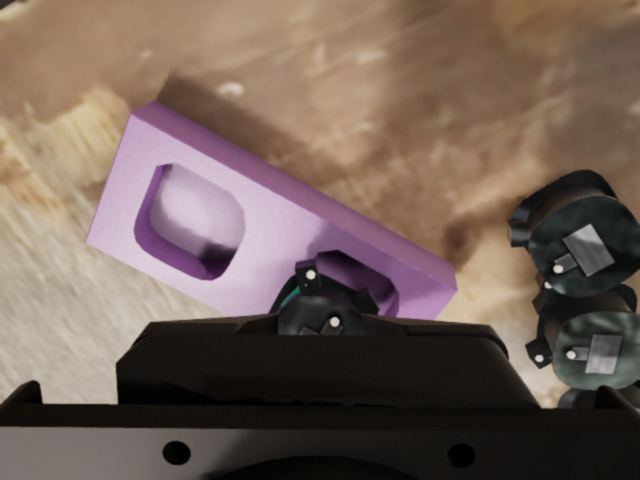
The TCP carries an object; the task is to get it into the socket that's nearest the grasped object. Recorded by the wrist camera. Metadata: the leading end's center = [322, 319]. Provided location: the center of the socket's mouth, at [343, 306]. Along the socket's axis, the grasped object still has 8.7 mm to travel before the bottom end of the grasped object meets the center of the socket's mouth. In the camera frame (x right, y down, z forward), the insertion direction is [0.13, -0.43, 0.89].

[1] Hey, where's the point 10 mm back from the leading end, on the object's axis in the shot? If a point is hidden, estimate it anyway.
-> [322, 331]

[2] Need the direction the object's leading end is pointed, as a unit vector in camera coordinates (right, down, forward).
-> [0.00, -0.24, 0.97]

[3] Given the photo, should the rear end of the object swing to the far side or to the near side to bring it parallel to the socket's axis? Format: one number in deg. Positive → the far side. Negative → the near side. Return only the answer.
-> 13

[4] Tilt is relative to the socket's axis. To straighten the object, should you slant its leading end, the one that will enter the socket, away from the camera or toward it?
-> toward

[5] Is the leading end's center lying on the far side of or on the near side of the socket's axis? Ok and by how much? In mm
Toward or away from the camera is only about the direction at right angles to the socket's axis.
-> 1.4 mm to the far side

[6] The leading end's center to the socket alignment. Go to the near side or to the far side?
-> Near side

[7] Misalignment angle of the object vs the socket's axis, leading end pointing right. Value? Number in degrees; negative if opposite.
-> -5

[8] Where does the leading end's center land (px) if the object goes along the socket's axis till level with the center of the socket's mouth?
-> [325, 306]

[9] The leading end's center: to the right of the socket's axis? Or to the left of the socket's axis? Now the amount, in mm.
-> 6.7 mm left

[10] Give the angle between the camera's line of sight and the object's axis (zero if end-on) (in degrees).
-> 22
